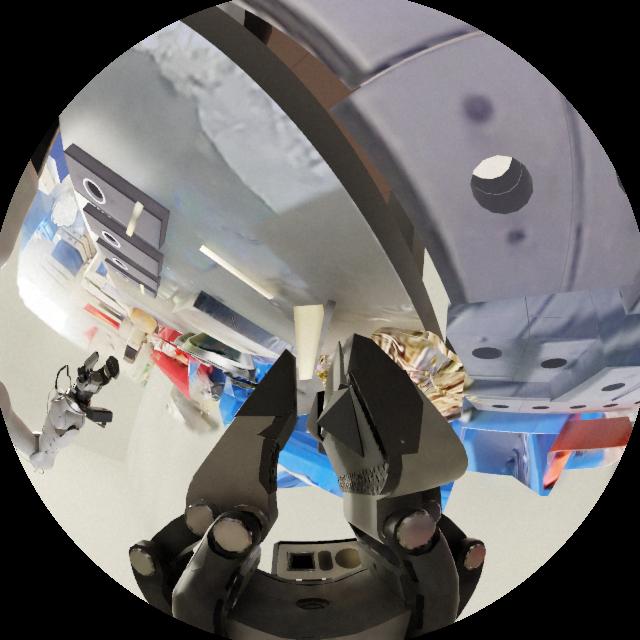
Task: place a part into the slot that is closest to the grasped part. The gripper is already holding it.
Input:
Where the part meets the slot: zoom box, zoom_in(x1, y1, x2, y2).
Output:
zoom_in(250, 340, 350, 440)
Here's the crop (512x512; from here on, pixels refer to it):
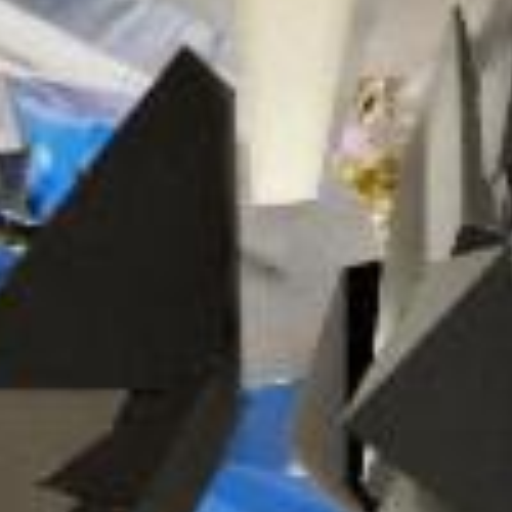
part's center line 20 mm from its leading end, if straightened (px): (285, 157)
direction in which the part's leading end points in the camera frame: [-0.07, 0.42, 0.90]
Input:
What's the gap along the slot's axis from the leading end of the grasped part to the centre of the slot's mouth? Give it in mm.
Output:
Unclear when looking along the axis: about 28 to 43 mm. A look from the side would help.
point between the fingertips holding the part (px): (287, 91)
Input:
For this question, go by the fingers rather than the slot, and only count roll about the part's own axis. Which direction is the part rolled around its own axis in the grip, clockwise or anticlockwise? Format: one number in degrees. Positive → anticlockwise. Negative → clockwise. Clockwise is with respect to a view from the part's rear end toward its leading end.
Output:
7.2
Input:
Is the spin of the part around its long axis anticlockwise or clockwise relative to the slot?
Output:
anticlockwise
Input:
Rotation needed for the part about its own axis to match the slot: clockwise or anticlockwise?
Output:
clockwise
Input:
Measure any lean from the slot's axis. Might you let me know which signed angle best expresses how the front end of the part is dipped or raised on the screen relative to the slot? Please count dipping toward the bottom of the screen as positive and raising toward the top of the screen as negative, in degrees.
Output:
+3.9°
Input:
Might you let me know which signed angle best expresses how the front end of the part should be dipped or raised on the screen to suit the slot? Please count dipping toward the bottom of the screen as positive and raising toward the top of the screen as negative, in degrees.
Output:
-3.9°
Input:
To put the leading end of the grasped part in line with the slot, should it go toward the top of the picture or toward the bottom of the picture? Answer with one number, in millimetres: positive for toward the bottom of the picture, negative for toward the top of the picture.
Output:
4.4
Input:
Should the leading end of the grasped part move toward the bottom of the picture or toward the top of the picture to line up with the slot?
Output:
down
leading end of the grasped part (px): (283, 191)
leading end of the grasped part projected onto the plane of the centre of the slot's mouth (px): (281, 225)
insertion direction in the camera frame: [-0.07, 0.36, 0.93]
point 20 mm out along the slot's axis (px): (256, 250)
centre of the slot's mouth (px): (258, 262)
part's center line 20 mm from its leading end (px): (285, 138)
